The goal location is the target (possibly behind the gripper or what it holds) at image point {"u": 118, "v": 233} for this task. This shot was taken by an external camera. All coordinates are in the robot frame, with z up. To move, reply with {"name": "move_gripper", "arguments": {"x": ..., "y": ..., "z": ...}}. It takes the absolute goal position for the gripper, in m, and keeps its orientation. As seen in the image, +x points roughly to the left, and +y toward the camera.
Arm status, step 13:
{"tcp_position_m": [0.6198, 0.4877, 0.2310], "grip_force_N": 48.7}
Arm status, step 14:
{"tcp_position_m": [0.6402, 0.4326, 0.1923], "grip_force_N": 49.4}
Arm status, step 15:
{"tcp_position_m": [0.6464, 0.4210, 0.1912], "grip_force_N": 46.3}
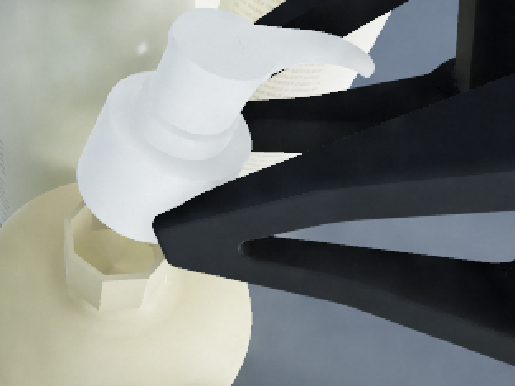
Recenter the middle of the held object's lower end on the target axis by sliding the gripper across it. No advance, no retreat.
{"name": "move_gripper", "arguments": {"x": 0.6514, "y": 0.4293, "z": 0.1912}}
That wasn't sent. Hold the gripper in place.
{"name": "move_gripper", "arguments": {"x": 0.6464, "y": 0.4210, "z": 0.1912}}
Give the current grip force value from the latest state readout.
46.3 N
